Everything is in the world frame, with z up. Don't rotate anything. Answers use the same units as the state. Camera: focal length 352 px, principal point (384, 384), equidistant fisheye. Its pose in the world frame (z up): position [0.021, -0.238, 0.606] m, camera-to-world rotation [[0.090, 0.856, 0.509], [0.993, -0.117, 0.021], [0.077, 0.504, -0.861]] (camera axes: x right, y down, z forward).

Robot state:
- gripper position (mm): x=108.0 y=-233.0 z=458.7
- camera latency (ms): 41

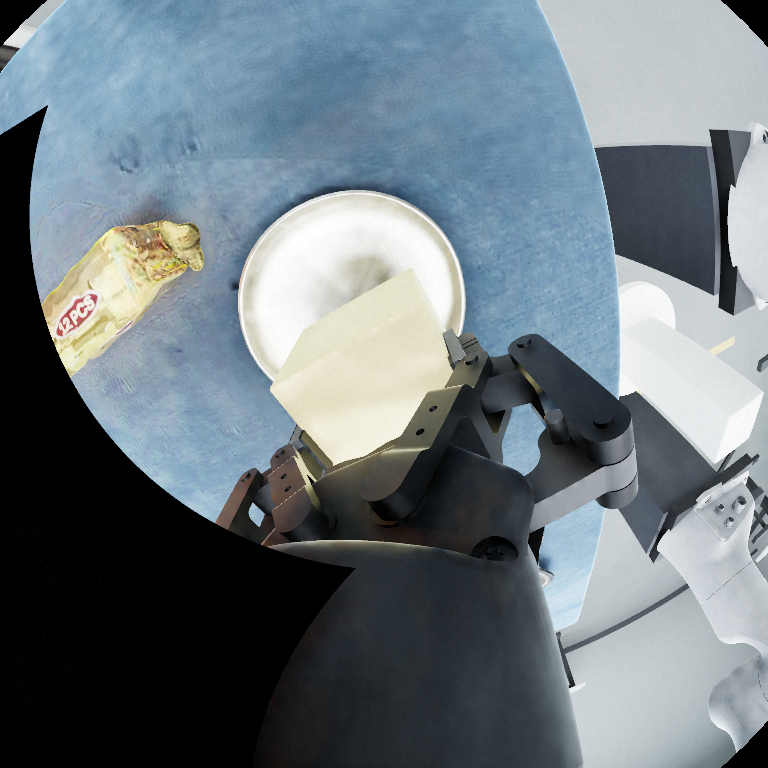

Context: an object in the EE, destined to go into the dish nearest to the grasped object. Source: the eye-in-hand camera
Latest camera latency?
41 ms

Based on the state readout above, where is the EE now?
x=108.0 y=-233.0 z=458.7
